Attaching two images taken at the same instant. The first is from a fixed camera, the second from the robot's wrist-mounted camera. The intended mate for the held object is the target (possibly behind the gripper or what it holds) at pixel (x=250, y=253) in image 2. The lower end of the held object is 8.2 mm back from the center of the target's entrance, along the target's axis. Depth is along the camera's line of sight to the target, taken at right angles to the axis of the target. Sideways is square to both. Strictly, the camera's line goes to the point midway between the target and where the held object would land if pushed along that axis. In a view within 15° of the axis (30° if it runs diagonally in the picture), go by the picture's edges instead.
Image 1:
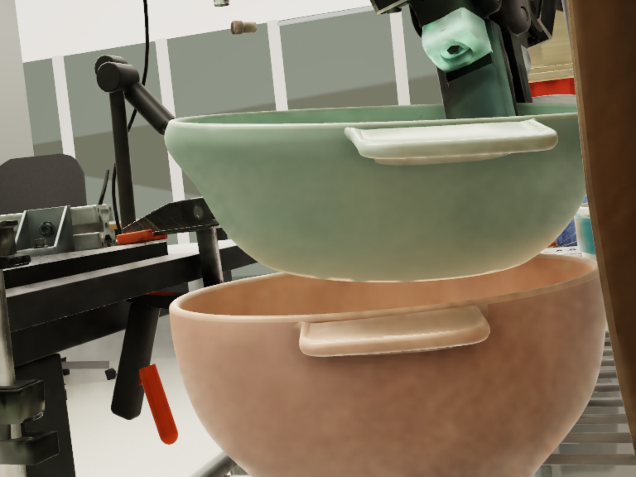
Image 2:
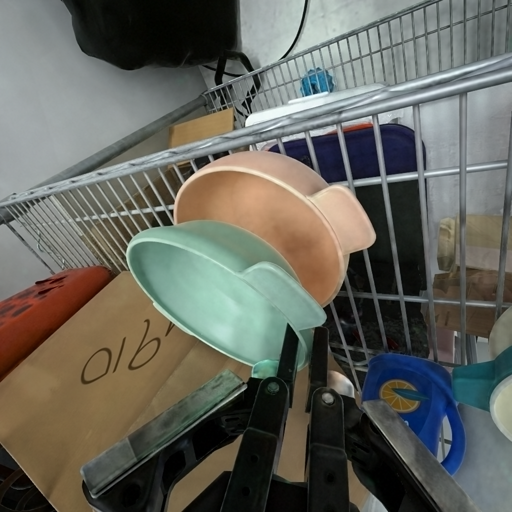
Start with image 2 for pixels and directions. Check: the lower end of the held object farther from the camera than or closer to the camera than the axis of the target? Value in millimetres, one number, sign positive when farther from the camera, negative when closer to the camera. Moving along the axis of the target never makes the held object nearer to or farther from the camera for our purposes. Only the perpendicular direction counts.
6
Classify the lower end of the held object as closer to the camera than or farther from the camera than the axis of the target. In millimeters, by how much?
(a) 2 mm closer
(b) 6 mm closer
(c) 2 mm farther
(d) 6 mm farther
d
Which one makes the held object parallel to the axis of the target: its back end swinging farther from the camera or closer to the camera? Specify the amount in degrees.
8° closer
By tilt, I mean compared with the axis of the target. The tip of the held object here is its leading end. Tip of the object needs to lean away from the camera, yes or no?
Yes
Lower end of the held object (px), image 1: (393, 251)
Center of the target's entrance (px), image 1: (382, 279)
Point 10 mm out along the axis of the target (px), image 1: (379, 244)
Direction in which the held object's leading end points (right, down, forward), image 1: [0.03, 0.98, 0.18]
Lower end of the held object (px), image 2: (243, 267)
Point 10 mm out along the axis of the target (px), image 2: (243, 263)
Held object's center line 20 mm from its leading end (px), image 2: (227, 291)
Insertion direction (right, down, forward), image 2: [0.44, -0.63, 0.64]
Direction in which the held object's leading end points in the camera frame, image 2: [0.47, -0.70, 0.53]
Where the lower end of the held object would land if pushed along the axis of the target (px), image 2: (249, 259)
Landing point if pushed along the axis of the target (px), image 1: (396, 280)
